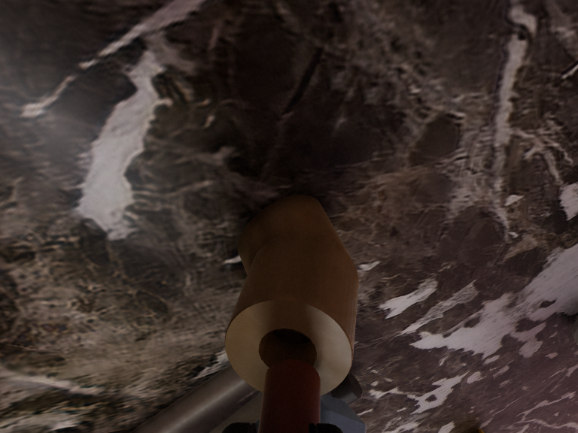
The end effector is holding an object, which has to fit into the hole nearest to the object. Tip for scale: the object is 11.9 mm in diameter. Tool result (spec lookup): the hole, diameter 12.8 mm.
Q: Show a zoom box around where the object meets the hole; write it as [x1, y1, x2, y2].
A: [200, 263, 370, 433]
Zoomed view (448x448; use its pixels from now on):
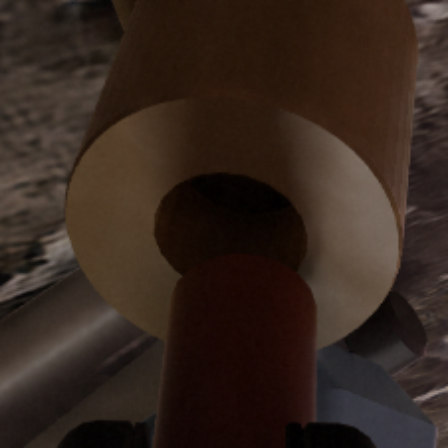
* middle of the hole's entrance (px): (229, 235)
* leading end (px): (243, 299)
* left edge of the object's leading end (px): (171, 287)
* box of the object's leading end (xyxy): [171, 243, 315, 351]
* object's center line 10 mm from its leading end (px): (237, 393)
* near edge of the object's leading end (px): (256, 244)
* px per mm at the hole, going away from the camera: 9.3
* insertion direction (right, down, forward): [0.15, -0.46, 0.87]
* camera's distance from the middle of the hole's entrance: 13.1 cm
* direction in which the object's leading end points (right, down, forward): [0.05, -0.48, 0.88]
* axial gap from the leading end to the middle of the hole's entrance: 3 mm
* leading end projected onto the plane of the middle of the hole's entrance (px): (248, 276)
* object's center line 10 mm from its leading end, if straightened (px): (225, 390)
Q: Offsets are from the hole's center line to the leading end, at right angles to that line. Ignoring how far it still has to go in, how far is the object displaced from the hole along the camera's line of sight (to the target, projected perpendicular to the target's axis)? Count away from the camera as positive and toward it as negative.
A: +4 mm
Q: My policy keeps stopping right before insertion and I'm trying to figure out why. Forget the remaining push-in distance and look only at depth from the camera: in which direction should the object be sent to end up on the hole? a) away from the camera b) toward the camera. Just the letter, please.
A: b
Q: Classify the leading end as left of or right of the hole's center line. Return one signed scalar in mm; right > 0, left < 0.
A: 2
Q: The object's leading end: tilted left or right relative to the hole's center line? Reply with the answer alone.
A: left
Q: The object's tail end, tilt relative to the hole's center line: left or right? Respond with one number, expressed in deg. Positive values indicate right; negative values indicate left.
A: 6
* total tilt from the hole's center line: 6 degrees
